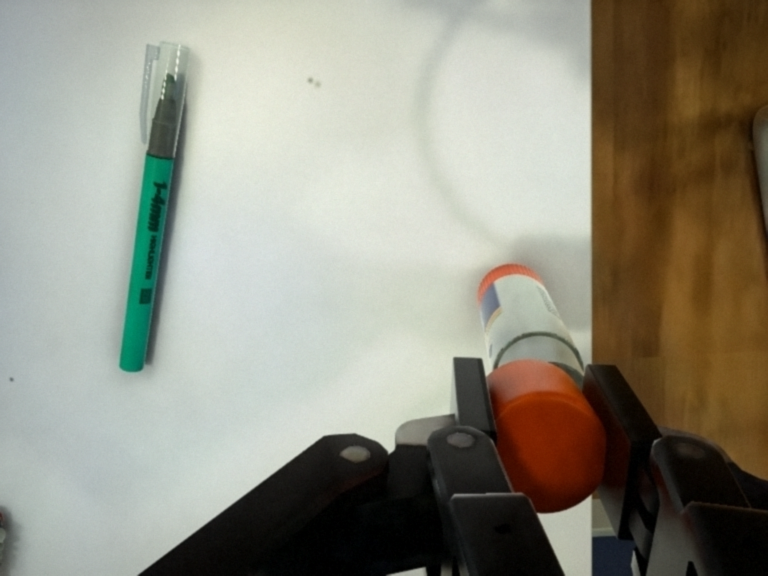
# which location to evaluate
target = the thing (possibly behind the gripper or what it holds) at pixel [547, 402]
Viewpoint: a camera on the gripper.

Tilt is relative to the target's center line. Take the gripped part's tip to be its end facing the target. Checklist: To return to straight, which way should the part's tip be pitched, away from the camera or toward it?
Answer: The tip should be pitched 6° toward the camera.
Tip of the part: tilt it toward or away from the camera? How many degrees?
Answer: Toward, 6°
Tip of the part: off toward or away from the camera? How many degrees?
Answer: Away, 6°
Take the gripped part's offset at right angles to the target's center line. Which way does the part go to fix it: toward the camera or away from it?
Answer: Away from the camera, 8.2 mm.
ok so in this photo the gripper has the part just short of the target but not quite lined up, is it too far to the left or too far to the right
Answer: too far to the left
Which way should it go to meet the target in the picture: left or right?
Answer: Right
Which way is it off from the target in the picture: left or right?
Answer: Left
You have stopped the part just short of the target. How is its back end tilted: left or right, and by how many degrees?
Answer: Right, 3°
